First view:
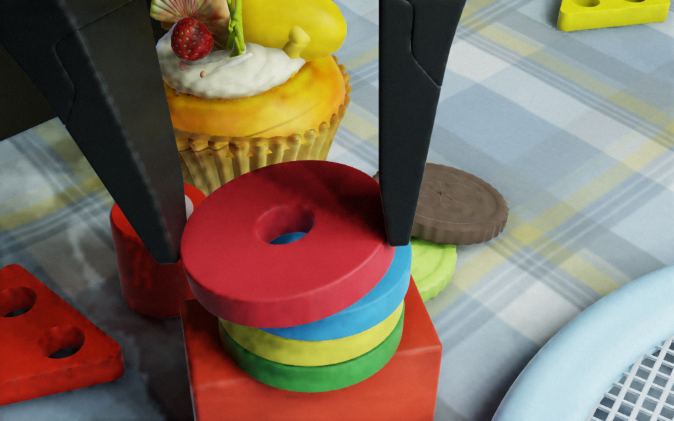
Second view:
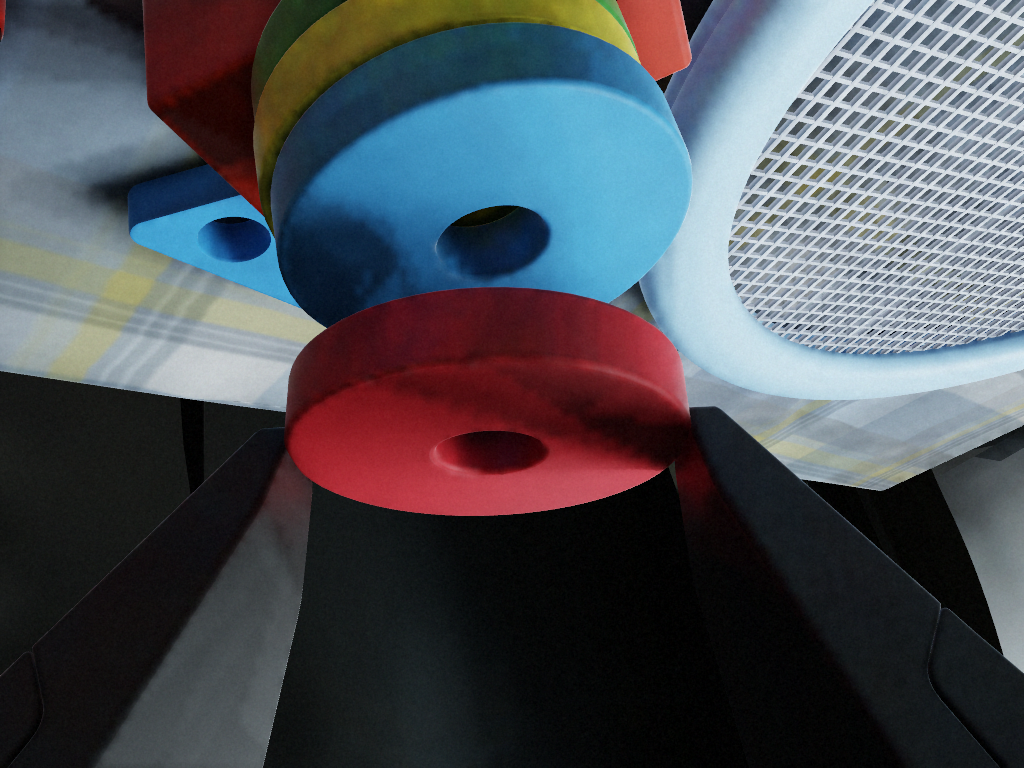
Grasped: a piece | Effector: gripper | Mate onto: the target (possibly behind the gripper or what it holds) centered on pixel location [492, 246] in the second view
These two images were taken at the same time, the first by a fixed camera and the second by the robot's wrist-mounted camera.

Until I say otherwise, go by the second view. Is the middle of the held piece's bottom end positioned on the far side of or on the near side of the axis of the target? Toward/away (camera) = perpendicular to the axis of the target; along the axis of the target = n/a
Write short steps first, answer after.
The second view: leading end at x=487, y=390, target at x=492, y=246
The first view: leading end at x=291, y=252, target at x=314, y=246
Let g be the gap along the axis, d the offset away from the second view's camera, and s the offset to the right in the second view
s ≈ -4.4 mm
In the second view it looks 15.4 mm out along the axis: 0.81 g + 0.59 d + 0.02 s = 15.4
In the first view it looks -1.3 mm out along the axis: 0.76 g - 0.65 d - 0.01 s = -1.3
Solving: g = 9.5 mm, d = 13.2 mm
So: far side
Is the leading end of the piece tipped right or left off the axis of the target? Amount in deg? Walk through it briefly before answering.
Leading end at x=487, y=390
10 mm back along its center line: x=490, y=472
If it were straight, that would be at x=507, y=469
The difference has a component of 16.9 px left
At about 9.2 px/mm, that's 16.9 / 9.2 = 1.8 mm
Its back end leans asin(1.8 / 10) = 10° that way, so its leading end points right
So: right, 10°
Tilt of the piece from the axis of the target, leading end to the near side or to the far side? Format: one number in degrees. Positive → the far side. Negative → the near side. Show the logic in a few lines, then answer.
If it were straight, the piece would be seen about 63° from end-on
It's seen about 64° from end-on
Its back end leans 64 - 63 = 1° to the far side, so its leading end points to the near side
So: -1
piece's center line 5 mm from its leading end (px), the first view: x=287, y=234
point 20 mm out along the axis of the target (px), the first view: x=314, y=174
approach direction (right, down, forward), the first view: [-0.02, 0.78, 0.62]
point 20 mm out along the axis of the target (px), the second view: x=537, y=412
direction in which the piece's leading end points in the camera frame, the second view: [-0.04, -0.89, 0.45]
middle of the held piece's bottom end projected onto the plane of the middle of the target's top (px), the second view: x=470, y=320
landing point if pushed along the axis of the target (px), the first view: x=292, y=286
